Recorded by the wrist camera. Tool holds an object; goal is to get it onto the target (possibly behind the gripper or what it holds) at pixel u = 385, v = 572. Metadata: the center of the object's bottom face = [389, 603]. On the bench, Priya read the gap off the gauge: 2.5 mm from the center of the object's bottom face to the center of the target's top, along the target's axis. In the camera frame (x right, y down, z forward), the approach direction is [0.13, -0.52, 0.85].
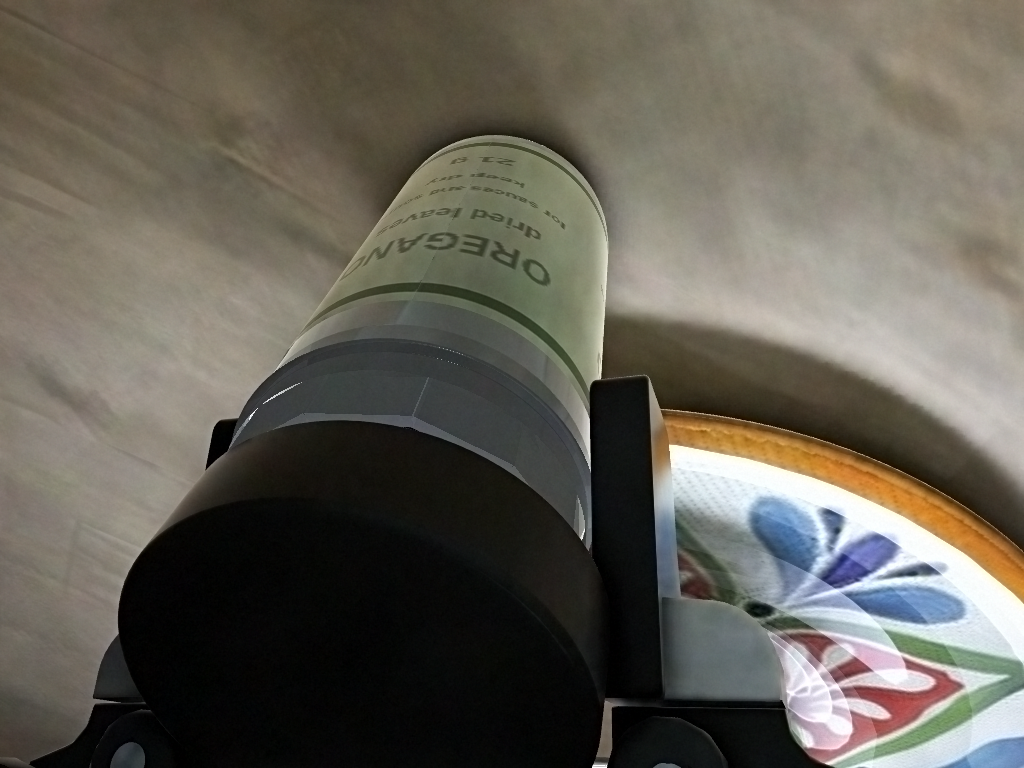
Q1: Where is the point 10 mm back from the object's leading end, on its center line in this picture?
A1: [360, 672]
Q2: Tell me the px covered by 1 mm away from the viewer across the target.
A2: 6.2
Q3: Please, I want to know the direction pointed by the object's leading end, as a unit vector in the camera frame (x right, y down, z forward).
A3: [0.18, -0.51, 0.84]
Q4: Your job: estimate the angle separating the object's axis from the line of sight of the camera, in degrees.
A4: 49
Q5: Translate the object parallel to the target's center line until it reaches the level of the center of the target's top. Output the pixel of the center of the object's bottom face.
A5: [395, 587]
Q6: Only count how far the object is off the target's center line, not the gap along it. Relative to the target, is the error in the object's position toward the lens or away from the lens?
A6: Away from the lens
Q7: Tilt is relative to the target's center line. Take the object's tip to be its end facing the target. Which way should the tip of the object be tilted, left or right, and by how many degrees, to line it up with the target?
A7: Left, 3 degrees
